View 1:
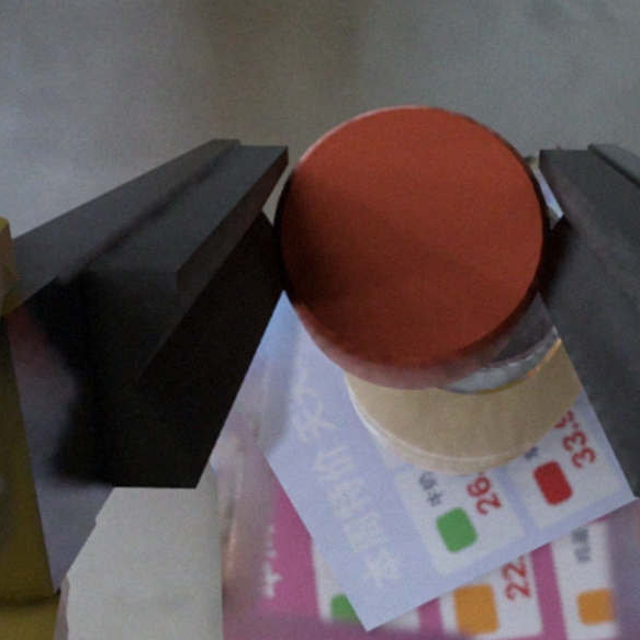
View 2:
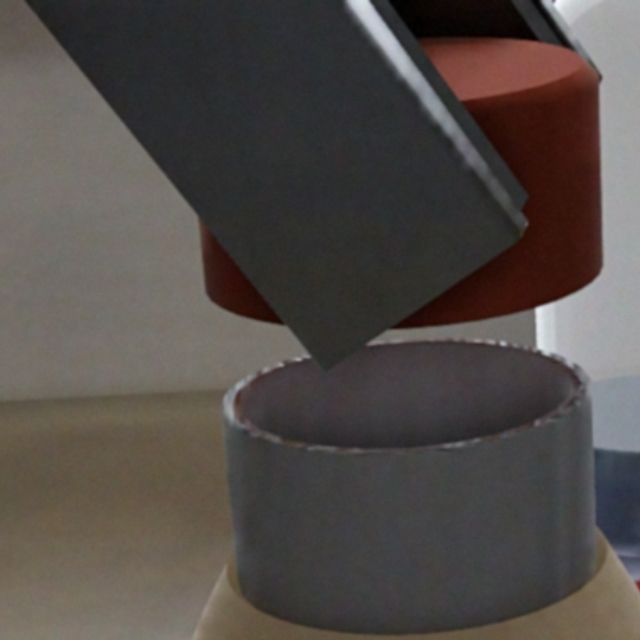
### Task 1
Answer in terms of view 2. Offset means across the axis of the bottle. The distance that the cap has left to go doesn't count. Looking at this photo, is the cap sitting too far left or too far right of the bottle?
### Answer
It's sitting too far right.
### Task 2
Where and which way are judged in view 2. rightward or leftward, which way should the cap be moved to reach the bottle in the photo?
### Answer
leftward
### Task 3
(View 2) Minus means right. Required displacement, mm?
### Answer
0.6 mm
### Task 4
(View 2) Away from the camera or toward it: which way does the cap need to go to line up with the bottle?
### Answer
toward
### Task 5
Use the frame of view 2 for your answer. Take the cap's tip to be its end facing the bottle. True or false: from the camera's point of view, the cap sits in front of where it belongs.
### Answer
False
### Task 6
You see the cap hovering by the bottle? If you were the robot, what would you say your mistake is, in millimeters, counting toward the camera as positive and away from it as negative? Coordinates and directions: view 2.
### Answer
-11.9 mm
